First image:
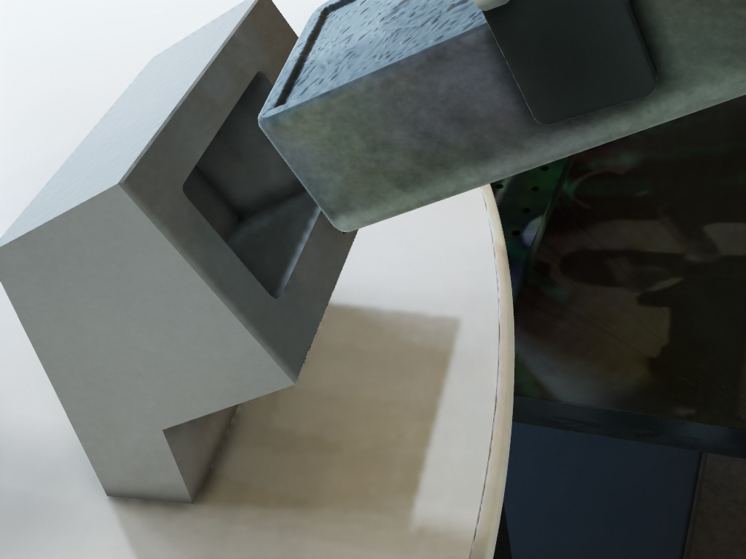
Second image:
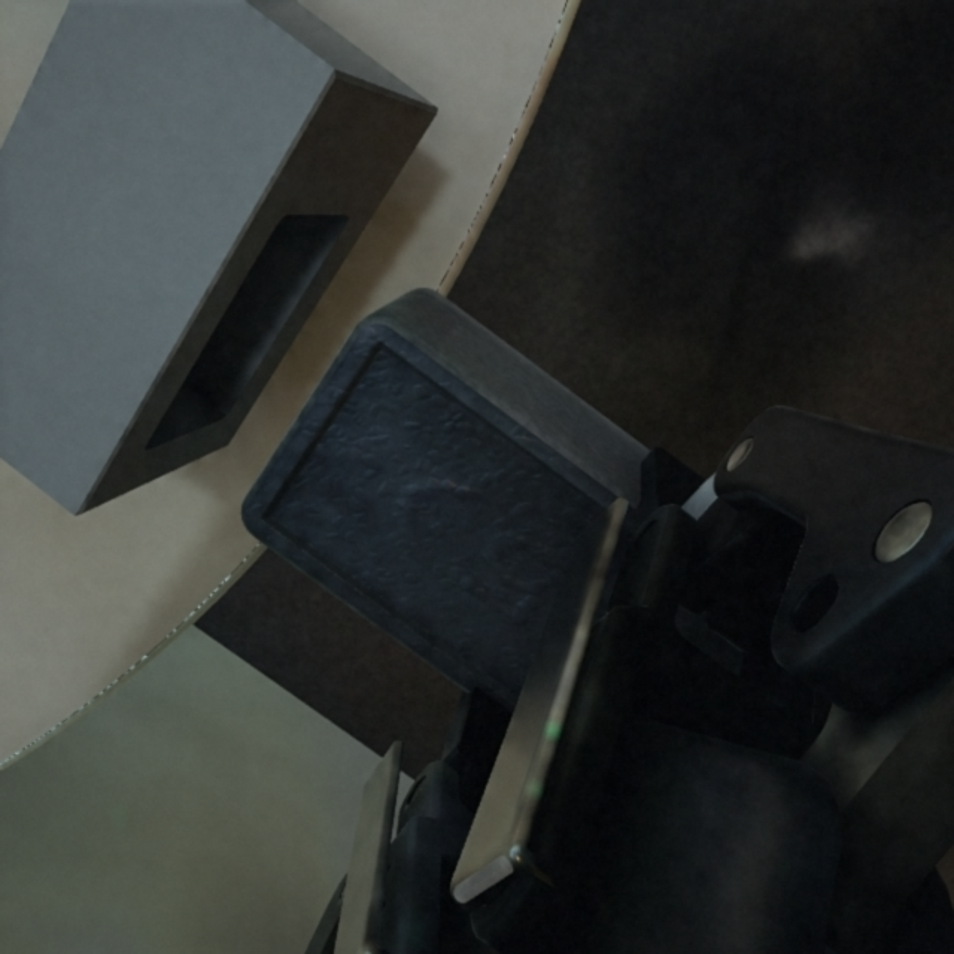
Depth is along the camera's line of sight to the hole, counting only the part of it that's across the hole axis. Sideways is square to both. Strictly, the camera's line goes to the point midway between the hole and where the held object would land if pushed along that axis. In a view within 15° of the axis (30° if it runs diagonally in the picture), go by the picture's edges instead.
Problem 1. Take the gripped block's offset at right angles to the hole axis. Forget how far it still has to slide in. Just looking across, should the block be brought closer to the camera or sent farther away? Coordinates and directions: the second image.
farther away

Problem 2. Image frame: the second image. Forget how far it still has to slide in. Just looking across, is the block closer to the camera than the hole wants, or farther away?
closer

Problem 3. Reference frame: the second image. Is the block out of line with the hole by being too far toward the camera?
Yes

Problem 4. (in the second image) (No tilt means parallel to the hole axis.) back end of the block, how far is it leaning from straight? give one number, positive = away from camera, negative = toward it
+3.5°
